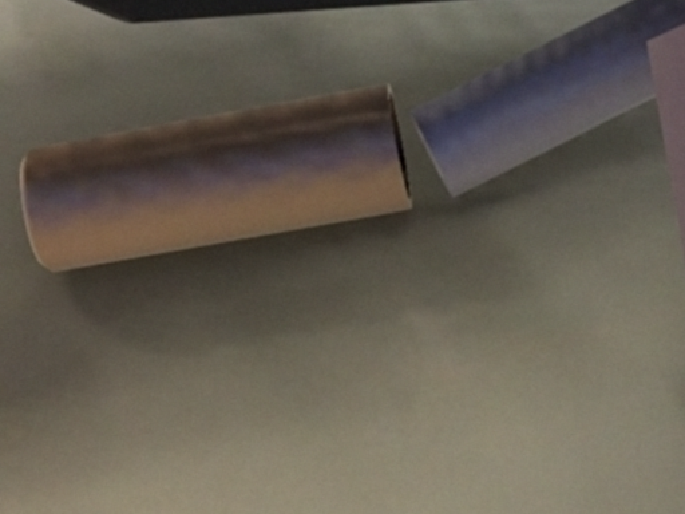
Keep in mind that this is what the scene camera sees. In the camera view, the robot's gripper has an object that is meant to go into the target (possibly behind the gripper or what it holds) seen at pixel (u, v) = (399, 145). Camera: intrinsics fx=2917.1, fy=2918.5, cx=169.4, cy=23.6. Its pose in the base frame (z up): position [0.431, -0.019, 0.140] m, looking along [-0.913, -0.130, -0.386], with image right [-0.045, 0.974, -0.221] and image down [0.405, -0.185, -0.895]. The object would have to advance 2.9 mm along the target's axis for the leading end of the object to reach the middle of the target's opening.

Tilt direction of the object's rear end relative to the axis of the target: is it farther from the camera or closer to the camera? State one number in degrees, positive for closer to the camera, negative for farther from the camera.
-5
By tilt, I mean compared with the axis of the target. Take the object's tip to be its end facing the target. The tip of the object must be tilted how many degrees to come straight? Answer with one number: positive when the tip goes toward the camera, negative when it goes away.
-5°
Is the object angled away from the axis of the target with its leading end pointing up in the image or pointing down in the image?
down
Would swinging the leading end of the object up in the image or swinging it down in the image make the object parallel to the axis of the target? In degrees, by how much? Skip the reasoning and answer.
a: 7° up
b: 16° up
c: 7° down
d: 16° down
b
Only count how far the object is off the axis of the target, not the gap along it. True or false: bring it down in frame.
False
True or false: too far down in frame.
True
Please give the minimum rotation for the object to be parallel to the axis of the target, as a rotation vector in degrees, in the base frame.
[-12, 0, -12]
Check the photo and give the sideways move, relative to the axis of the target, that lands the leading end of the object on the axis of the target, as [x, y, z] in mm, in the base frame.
[0.0, 0.0, 1.6]
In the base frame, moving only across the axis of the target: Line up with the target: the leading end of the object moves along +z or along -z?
+z
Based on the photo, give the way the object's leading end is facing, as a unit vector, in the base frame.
[0.20, -0.96, -0.21]
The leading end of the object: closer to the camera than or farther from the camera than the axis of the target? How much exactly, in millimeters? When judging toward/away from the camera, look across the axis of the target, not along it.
Can't tell exactly from this view: probably between 4.0 mm closer and 6.0 mm farther. A closer look or another angle would help.
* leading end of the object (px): (430, 154)
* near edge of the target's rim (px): (396, 146)
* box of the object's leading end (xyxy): [409, 111, 452, 197]
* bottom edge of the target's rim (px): (409, 200)
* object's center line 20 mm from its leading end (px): (604, 68)
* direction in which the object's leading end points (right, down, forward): [-0.90, 0.44, 0.02]
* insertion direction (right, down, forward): [-0.97, 0.18, 0.13]
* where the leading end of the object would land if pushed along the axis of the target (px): (402, 159)
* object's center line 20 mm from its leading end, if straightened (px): (623, 120)
